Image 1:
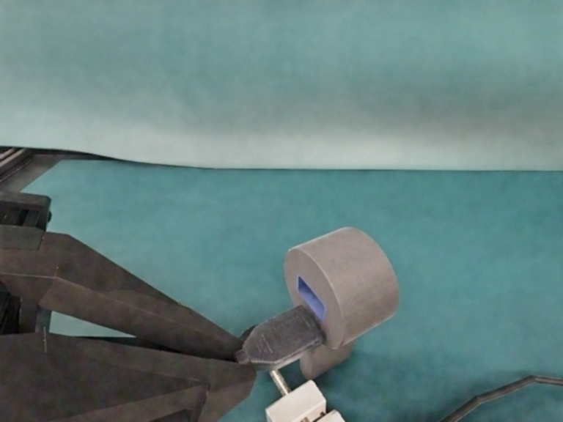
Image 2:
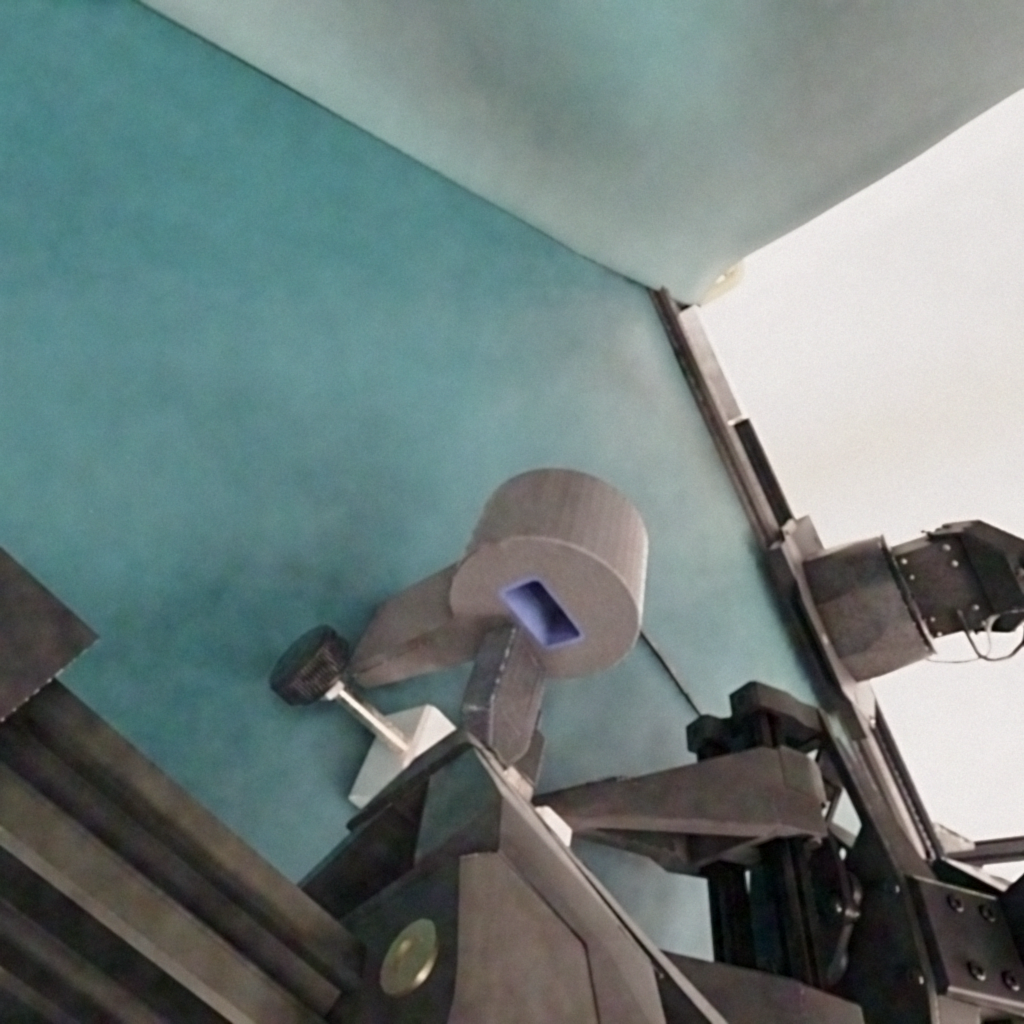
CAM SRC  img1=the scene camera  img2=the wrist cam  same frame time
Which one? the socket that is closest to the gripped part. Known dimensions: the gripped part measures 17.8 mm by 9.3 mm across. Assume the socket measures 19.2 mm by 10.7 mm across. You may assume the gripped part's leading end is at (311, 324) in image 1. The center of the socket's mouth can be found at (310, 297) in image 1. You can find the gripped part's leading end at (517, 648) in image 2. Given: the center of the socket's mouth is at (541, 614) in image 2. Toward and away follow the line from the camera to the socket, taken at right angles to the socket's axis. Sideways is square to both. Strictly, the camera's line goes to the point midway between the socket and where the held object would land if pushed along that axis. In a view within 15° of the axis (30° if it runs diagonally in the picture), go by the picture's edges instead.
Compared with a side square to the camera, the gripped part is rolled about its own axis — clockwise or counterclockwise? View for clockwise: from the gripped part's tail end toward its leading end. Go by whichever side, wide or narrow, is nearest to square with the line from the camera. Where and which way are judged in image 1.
counterclockwise

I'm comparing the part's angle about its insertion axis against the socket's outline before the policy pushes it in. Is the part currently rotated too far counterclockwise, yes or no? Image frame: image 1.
No.

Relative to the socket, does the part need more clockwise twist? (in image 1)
No.

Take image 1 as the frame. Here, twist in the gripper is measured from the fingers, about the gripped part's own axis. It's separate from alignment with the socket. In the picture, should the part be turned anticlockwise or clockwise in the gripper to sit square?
anticlockwise

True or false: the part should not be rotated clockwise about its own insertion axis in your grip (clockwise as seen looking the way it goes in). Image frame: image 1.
True

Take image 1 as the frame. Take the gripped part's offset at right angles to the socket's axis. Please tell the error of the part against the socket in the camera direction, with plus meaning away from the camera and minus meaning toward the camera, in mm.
+5.9 mm

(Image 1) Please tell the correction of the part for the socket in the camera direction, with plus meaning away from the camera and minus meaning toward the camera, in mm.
-5.9 mm

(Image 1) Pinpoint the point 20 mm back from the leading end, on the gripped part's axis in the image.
(270, 345)

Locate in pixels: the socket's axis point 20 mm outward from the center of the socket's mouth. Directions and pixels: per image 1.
(268, 317)

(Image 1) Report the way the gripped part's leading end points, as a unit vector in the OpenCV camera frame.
[0.87, -0.30, 0.40]

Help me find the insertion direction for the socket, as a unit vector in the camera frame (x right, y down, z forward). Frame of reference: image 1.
[0.86, -0.29, 0.41]

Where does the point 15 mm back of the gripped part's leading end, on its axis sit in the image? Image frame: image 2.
(502, 699)

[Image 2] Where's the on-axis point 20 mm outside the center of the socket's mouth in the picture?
(524, 682)

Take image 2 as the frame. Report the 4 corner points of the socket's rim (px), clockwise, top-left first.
(499, 593), (537, 578), (583, 635), (545, 648)

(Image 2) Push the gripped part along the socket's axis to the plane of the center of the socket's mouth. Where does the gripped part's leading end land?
(519, 642)

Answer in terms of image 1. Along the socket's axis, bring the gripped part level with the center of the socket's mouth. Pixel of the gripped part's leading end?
(316, 322)

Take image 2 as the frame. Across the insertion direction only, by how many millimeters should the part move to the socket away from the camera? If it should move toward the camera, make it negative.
-11.0 mm

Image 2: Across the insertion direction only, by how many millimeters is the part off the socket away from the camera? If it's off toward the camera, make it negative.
+11.0 mm
